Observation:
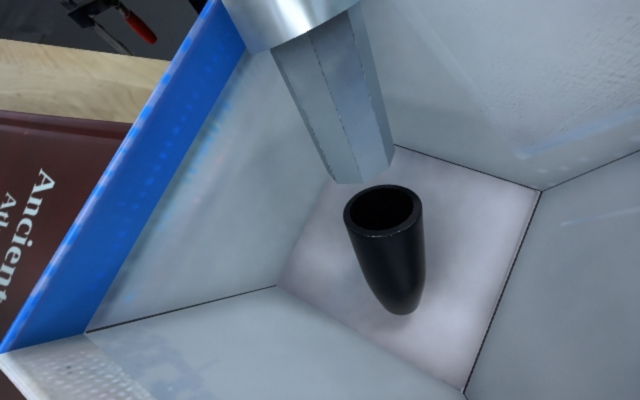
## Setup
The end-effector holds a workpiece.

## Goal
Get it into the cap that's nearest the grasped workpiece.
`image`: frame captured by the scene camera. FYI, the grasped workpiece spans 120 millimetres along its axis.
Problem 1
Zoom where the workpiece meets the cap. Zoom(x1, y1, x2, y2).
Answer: zoom(160, 0, 530, 370)
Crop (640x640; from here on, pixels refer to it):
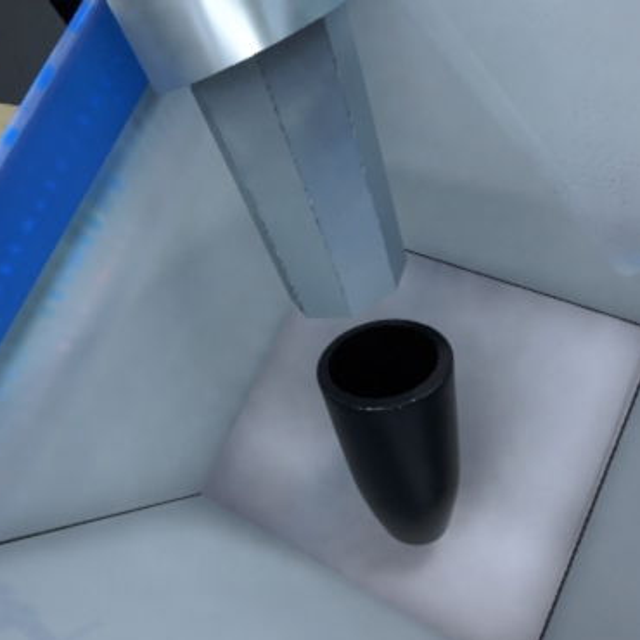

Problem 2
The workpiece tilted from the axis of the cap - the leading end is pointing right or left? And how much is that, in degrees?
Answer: Right, 5.1 degrees

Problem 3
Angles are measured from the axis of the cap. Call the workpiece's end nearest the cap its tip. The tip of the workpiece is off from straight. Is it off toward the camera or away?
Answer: away

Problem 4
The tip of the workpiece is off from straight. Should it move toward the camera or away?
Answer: toward

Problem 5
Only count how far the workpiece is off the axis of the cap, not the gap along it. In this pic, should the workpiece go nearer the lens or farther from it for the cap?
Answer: Farther

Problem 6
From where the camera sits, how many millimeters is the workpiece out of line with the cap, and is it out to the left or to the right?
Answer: 2.4 mm, to the left

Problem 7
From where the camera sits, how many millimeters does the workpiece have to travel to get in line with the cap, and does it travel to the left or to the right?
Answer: 2.4 mm, to the right
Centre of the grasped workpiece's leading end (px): (346, 279)
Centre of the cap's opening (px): (380, 358)
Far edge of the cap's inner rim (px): (373, 327)
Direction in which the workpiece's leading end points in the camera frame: [0.38, 0.69, 0.62]
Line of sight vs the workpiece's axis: 55.8 degrees
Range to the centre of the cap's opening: 7.3 cm
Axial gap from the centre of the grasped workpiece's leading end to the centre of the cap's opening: 1.78 cm
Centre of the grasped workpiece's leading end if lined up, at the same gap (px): (361, 265)
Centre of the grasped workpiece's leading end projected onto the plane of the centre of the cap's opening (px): (368, 373)
